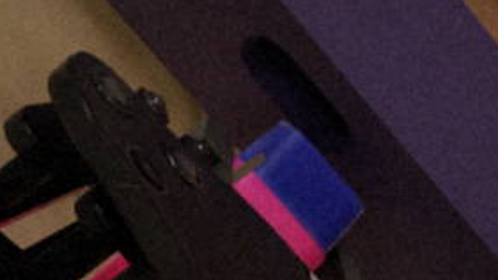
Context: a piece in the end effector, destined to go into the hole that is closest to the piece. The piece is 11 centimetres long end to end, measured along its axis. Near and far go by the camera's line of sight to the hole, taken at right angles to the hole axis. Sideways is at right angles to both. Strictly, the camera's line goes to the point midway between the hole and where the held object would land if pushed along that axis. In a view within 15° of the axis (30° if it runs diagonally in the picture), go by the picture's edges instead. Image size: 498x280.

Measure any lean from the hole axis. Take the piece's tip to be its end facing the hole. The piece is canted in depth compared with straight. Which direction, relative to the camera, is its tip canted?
Toward the camera
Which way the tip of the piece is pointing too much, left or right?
It points too much to the right.
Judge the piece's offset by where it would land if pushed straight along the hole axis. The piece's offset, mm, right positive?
12.8 mm
